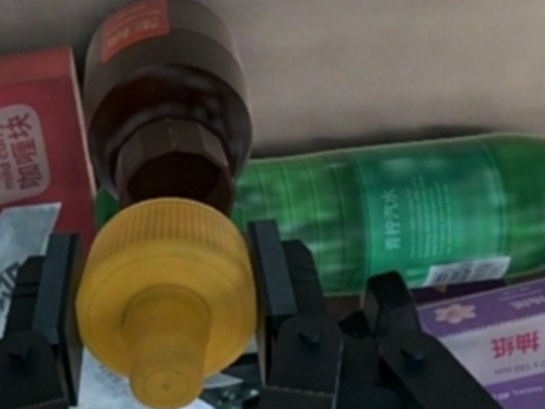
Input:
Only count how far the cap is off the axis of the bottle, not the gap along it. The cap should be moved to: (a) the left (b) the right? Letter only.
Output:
b
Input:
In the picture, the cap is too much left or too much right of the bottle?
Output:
Too much left
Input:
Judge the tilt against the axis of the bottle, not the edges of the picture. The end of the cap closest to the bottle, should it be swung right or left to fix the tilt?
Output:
It should be swung left.
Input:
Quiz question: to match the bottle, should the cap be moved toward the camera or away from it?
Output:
Away from it
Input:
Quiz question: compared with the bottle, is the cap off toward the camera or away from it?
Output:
Toward it
